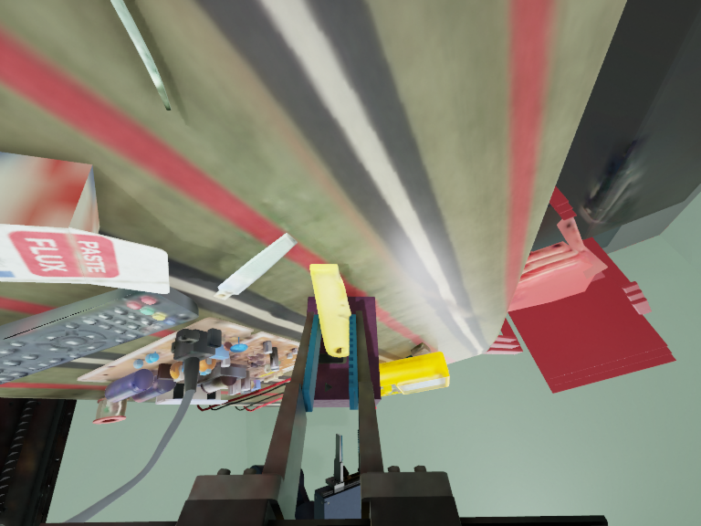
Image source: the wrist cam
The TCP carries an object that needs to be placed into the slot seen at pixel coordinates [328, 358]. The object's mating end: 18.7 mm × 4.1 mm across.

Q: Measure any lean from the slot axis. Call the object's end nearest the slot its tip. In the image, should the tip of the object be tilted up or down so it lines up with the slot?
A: up

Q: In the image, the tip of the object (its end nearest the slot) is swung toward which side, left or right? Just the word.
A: right

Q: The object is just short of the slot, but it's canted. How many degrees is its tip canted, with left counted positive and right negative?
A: -4°

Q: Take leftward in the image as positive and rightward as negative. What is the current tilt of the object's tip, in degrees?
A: -4°

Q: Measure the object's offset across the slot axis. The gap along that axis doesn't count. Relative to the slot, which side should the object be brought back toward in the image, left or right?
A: Left
